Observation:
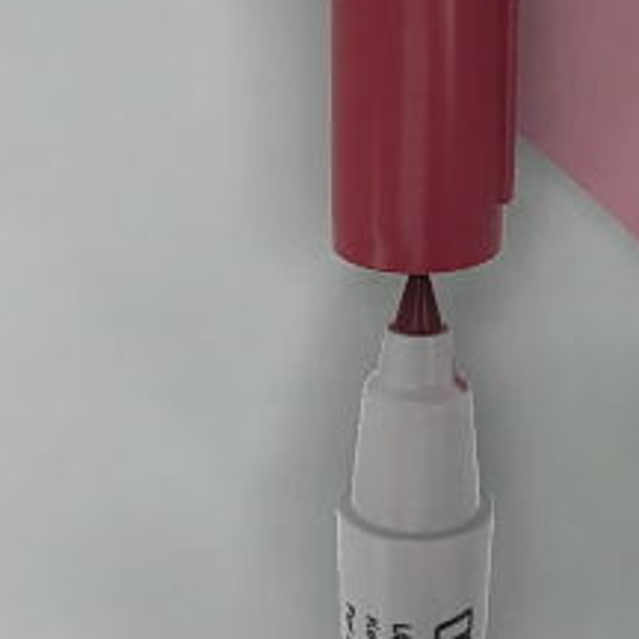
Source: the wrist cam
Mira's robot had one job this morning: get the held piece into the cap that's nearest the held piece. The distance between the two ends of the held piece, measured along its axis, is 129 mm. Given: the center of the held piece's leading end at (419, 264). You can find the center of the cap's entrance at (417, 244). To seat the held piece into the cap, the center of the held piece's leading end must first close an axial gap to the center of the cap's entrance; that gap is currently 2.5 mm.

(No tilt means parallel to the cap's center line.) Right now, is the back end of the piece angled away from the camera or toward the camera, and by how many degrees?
Toward the camera, 7 degrees

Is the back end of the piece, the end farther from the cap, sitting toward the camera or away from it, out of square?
Toward the camera
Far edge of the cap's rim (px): (417, 221)
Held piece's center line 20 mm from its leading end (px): (415, 457)
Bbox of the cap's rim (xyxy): [341, 221, 492, 271]
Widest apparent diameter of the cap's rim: 151 px
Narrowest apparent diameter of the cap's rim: 50 px
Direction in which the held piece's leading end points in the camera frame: [0.01, -0.89, -0.46]
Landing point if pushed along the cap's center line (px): (419, 238)
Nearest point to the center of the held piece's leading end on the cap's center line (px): (417, 269)
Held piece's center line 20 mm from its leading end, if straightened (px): (418, 446)
